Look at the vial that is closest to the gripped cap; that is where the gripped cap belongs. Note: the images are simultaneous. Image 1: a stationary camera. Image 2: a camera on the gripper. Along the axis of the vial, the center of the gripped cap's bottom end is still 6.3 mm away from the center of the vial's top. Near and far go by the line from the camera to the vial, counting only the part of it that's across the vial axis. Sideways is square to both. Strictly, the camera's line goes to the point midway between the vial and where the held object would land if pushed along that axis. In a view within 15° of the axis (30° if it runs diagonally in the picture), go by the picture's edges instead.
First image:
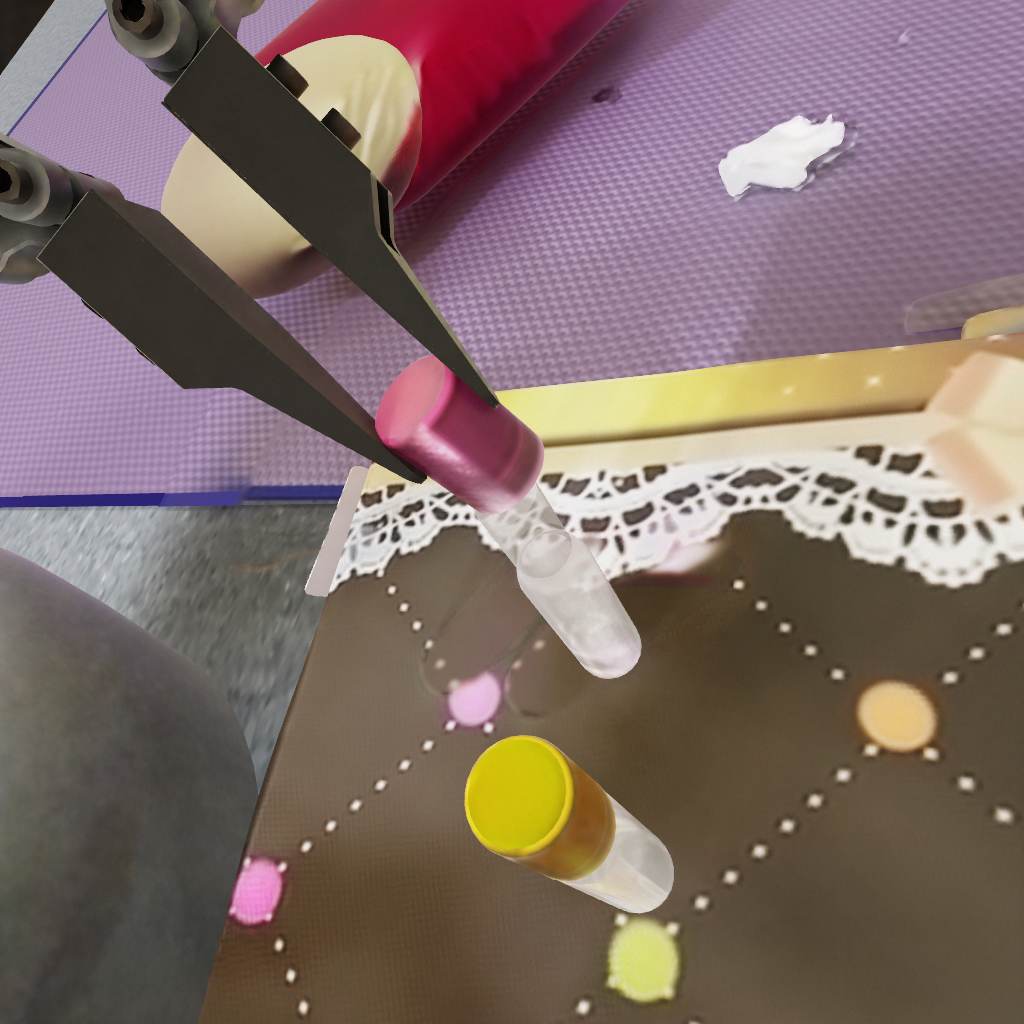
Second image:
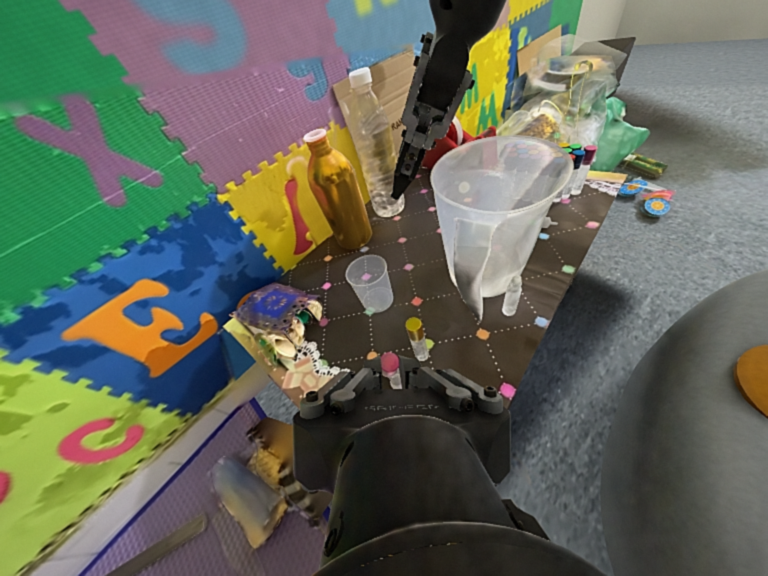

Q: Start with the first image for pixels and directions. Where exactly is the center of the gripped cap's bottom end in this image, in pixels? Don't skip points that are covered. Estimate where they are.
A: (505, 471)
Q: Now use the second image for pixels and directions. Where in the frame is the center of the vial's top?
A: (392, 371)
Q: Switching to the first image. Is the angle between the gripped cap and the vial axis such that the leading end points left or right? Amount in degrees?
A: 15° right
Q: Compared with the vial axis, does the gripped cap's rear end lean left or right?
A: Left
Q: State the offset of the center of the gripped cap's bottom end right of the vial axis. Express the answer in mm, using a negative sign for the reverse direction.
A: 2.6
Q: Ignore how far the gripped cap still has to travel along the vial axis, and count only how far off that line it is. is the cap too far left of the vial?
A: no
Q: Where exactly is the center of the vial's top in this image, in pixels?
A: (504, 495)
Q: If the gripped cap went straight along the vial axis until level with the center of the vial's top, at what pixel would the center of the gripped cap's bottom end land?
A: (518, 491)
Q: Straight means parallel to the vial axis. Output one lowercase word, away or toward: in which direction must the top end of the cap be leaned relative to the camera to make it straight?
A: toward
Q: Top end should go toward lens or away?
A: toward
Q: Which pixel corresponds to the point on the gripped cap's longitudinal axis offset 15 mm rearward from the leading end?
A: (447, 426)
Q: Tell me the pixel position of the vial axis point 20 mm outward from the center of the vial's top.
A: (458, 430)
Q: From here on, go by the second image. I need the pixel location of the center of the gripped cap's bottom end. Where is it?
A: (388, 367)
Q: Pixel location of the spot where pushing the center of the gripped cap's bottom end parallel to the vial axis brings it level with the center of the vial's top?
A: (389, 370)
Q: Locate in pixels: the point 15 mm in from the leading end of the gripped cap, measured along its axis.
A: (389, 364)
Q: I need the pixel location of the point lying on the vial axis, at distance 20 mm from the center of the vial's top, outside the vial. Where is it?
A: (388, 362)
